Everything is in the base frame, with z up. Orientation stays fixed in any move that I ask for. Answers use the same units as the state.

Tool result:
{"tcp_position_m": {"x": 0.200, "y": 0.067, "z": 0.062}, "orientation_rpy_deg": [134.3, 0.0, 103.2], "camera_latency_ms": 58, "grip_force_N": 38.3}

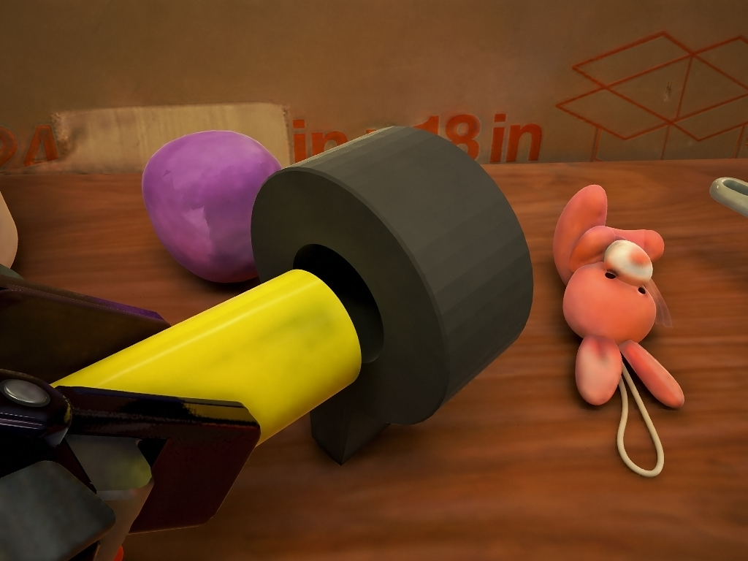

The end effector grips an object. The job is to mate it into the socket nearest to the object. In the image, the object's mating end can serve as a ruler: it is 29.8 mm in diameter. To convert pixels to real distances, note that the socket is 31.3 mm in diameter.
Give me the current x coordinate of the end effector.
0.200

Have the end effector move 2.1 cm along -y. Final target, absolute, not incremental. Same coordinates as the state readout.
{"x": 0.200, "y": 0.046, "z": 0.062}
